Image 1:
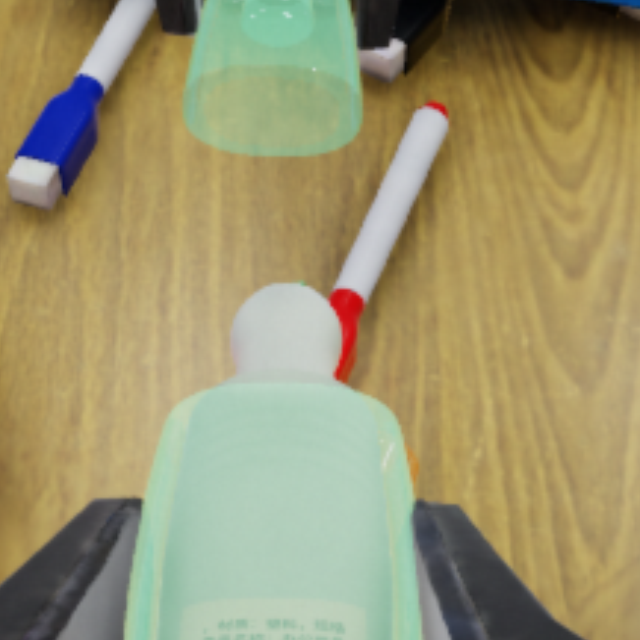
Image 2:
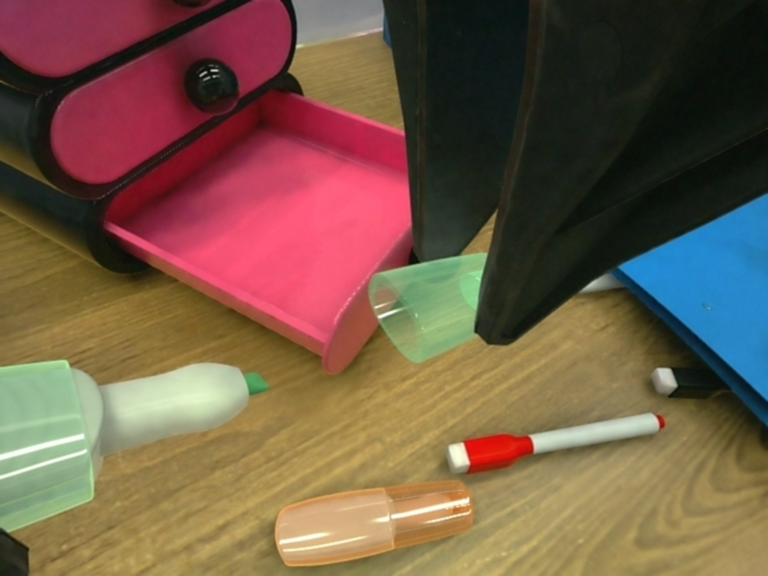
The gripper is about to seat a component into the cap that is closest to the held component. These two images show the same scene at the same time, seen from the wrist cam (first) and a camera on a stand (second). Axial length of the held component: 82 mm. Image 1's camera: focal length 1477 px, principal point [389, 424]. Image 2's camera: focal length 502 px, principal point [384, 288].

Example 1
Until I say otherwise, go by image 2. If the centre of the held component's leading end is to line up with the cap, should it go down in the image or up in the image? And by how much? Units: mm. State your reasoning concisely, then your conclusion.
Leading end at [265, 380], cap at [395, 317]
Gap along the axis ≈ 33.5 mm
Pushed straight in, it lands at [398, 334]
Its miss has a component of 17.8 px down in the image
Scale that way ≈ 4.19 px/mm
Offset = 17.8 / 4.19 = 4.2 mm
So: 4.2 mm up

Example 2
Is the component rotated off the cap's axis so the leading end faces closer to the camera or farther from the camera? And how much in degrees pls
9° farther

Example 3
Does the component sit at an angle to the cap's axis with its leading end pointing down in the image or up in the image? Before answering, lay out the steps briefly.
Leading end at [265, 380]
30 mm back along its center line: [102, 420]
If it were straight, that would be at [104, 436]
The difference has a component of 16.5 px up in the image
At about 5.79 px/mm, that's 16.5 / 5.79 = 2.8 mm
Its back end leans asin(2.8 / 30) = 5° that way, so its leading end points down in the image
So: down
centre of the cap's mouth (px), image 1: [272, 112]
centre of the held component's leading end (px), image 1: [289, 284]
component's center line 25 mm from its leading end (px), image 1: [284, 395]
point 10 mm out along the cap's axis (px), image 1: [270, 154]
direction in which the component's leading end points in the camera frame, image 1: [-0.04, -0.57, 0.82]
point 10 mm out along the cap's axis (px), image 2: [359, 328]
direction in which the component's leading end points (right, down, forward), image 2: [0.78, -0.11, 0.61]
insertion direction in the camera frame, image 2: [0.84, -0.24, 0.49]
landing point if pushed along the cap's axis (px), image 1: [294, 132]
